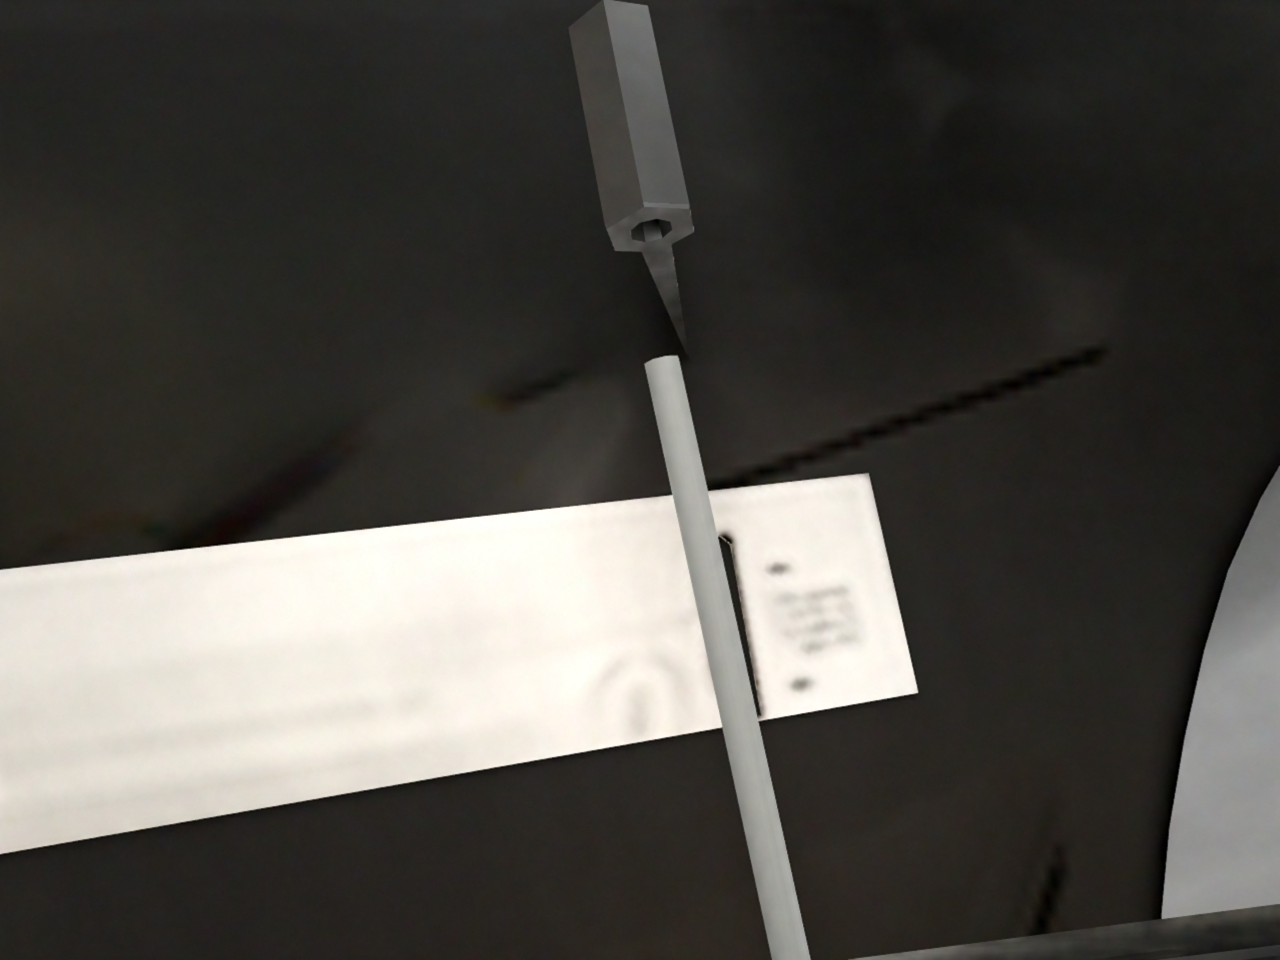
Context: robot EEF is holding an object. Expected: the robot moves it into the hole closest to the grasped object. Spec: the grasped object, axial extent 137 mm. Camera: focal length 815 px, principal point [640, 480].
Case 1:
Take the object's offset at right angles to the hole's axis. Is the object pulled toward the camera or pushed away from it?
pulled

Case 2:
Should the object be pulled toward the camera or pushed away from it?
pushed

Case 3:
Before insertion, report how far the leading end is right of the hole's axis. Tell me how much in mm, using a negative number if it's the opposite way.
-2.0

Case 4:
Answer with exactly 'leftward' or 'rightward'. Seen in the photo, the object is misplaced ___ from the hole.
leftward

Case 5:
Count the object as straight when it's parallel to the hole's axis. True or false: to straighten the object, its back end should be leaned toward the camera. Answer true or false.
true
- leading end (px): [661, 361]
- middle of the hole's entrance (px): [651, 230]
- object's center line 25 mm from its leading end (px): [704, 556]
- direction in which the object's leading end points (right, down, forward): [-0.20, -0.97, 0.11]
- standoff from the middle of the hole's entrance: 22.8 mm
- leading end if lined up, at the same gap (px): [680, 381]
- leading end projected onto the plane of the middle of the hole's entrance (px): [630, 198]
